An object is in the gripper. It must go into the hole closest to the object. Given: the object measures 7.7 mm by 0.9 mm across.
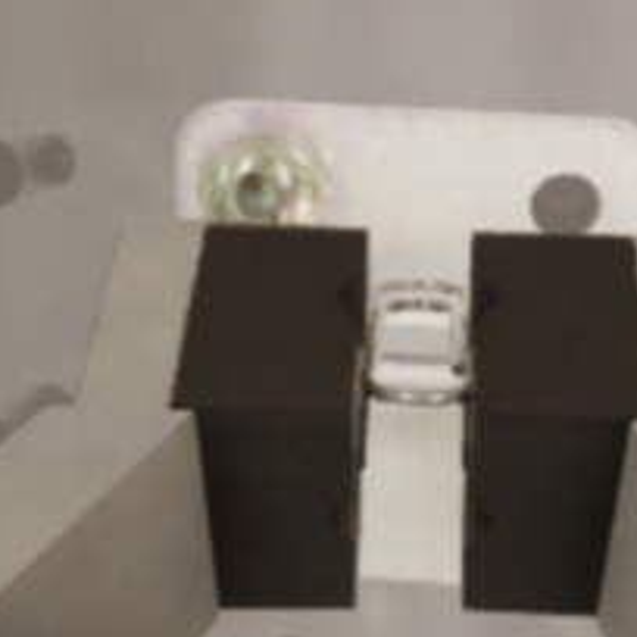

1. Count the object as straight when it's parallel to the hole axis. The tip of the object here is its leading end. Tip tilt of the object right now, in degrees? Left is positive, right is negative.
+4.8°
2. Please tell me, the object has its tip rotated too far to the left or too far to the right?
Too far to the left.
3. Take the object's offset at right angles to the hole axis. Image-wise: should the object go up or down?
Down
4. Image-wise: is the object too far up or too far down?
Too far up
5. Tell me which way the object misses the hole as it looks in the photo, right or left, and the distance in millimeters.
Right, 2.1 millimeters
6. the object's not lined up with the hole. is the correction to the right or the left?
to the left
